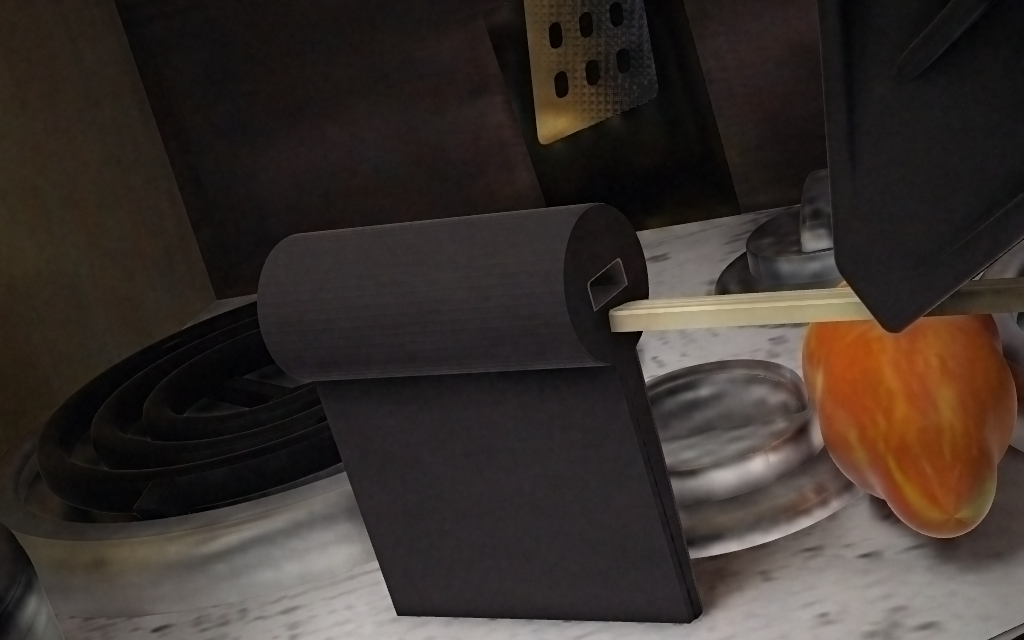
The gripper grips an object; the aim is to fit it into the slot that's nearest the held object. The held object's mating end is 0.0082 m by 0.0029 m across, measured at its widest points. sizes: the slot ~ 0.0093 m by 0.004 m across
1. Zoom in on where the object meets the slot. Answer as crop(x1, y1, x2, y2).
crop(570, 210, 790, 430)
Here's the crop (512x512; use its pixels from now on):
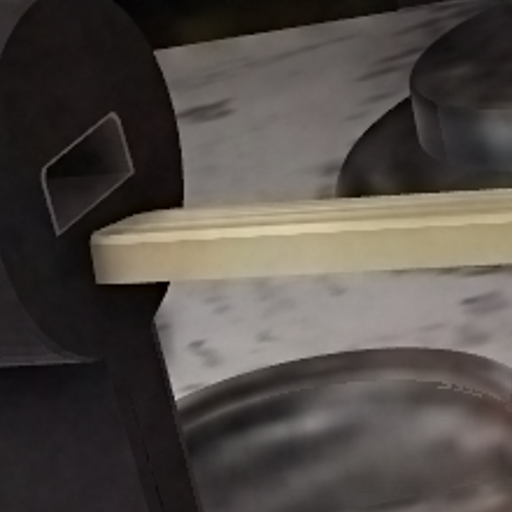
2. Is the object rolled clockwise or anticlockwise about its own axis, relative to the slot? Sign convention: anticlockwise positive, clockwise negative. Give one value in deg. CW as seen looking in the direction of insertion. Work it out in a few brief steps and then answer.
Across its leading end, its midline runs from (114, 223) to (122, 269)
Matched to the slot, that would run from (112, 224) to (124, 268)
So it's rolled about 10° clockwise
Final answer: -10
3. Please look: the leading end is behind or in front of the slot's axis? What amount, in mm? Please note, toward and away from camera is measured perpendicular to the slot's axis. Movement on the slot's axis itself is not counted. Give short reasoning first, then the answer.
Leading end at (118, 246), slot at (87, 171)
Gap along the axis ≈ 0.7 mm
Pushed straight in, it lands at (108, 247)
Its miss has a component of 15.5 px away from the viewer
Scale that way ≈ 8.7 px/mm
Offset = 15.5 / 8.7 = 1.8 mm
Final answer: 1.8 mm behind
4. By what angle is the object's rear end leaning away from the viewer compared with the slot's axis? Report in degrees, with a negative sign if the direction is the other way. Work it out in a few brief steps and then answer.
If it were straight, the object would be seen about 58° from end-on
It's seen about 58° from end-on
Its rear end leans 58 - 58 = 0°
Final answer: 0
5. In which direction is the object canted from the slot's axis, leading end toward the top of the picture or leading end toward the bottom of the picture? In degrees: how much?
1° up
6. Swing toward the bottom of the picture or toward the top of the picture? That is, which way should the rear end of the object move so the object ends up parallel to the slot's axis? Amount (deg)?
1° up
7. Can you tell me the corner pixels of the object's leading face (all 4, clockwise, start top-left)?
(80, 238), (147, 209), (155, 255), (87, 285)
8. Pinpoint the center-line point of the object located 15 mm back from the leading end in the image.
(332, 234)
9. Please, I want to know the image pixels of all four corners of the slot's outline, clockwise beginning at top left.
(42, 171), (114, 112), (130, 172), (59, 232)
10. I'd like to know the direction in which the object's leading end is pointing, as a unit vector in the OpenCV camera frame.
[-0.81, 0.05, 0.58]
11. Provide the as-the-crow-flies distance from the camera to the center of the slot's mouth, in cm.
30.5 cm
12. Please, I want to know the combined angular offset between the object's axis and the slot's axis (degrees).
1
